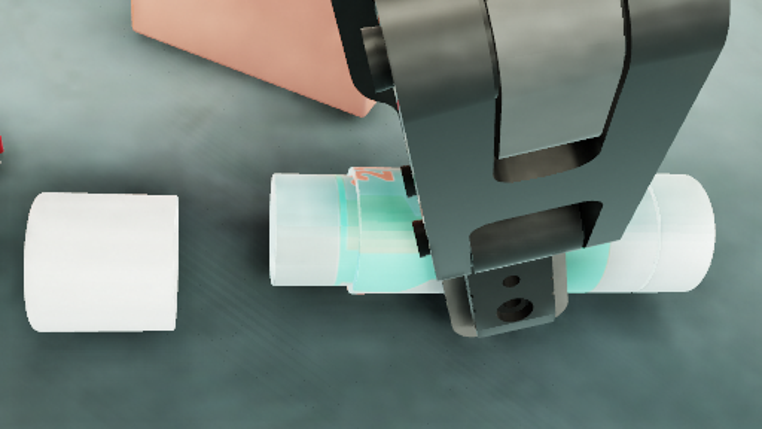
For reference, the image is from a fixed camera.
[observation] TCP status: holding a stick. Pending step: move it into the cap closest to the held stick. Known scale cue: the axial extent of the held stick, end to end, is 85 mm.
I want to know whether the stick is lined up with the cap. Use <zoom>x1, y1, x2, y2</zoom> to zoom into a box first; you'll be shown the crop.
<zoom>120, 50, 460, 390</zoom>
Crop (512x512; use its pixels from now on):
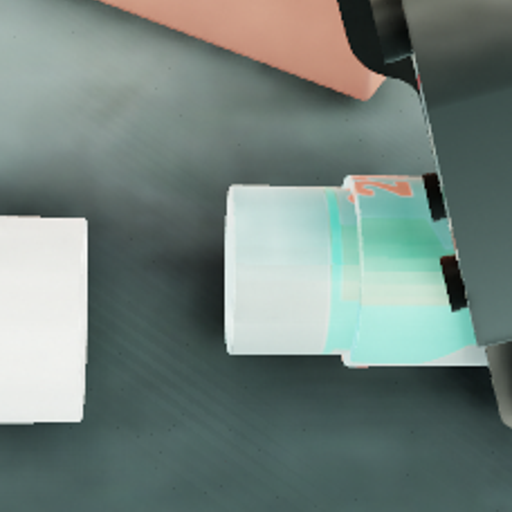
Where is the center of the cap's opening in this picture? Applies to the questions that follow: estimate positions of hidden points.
(83, 319)
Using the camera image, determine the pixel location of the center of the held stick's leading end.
(228, 269)
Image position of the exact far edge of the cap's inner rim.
(86, 318)
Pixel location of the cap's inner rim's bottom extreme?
(81, 410)
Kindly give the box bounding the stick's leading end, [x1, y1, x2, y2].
[224, 185, 233, 354]
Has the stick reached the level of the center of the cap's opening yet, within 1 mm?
No
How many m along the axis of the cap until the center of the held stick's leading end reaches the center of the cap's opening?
0.0175 m
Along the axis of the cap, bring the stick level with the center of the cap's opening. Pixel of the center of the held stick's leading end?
(85, 267)
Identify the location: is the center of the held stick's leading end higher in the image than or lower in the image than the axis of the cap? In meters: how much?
Higher, 0.0064 m
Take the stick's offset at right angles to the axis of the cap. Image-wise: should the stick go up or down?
Down
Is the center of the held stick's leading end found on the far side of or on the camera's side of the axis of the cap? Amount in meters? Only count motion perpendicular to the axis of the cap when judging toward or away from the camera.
Can't tell exactly from this view: probably between 0.0070 m to the camera's side and 0.0210 m to the far side. I'd look again from closer, or from another side.
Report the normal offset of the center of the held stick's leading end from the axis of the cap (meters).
0.0070 m
